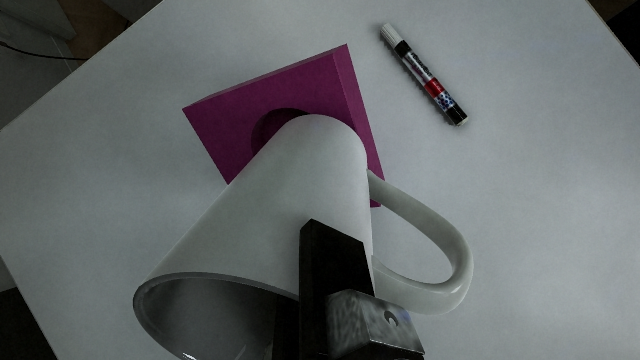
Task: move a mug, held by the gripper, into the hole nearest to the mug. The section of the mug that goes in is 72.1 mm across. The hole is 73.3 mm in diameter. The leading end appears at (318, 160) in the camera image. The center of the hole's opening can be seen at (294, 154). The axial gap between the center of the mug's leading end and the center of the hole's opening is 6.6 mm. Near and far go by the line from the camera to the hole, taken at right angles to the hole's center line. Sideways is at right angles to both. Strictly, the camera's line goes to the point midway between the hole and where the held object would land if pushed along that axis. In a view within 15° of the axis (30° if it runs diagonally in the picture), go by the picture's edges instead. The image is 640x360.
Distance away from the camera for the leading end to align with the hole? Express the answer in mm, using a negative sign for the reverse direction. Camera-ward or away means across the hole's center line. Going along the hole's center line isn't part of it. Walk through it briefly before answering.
Leading end at (318, 160), hole at (294, 154)
Gap along the axis ≈ 6.6 mm
Pushed straight in, it lands at (320, 155)
Its miss has a component of 13.8 px nearer to the camera
Scale that way ≈ 1.09 px/mm
Offset = 13.8 / 1.09 = 12.7 mm
So: 12.7

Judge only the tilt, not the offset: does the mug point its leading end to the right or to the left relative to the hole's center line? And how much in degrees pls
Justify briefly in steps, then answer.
Leading end at (318, 160)
50 mm back along its center line: (302, 204)
If it were straight, that would be at (293, 202)
The difference has a component of 8.7 px to the right
At about 1.73 px/mm, that's 8.7 / 1.73 = 5.0 mm
Its back end leans asin(5.0 / 50) = 6° that way, so its leading end points to the left
So: 6° left

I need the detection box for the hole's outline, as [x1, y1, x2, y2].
[250, 107, 340, 193]

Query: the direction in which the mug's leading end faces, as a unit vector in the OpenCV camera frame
[0.17, -0.57, 0.80]
